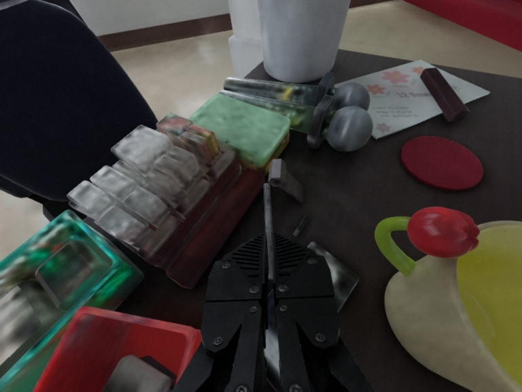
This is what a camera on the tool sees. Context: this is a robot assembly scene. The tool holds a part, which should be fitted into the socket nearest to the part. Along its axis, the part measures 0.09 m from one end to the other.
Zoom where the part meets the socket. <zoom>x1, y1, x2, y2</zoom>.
<zoom>230, 150, 330, 250</zoom>
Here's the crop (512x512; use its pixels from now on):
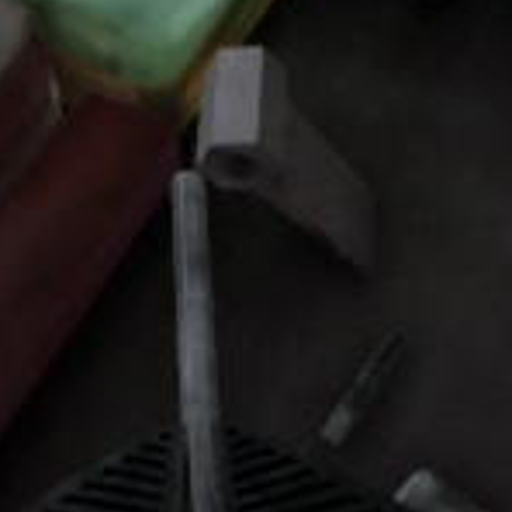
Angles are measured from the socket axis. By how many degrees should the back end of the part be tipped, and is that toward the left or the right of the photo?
7°, toward the left.
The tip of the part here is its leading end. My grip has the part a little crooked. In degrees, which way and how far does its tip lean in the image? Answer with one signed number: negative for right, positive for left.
7°
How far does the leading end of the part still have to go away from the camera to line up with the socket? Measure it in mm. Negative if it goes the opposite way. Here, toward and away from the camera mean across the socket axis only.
+2
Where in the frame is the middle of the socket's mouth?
(238, 167)
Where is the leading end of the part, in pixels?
(187, 177)
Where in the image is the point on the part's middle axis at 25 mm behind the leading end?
(193, 286)
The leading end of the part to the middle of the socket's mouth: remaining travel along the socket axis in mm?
5 mm
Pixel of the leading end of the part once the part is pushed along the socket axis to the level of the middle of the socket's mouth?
(189, 158)
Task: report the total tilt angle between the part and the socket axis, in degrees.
8
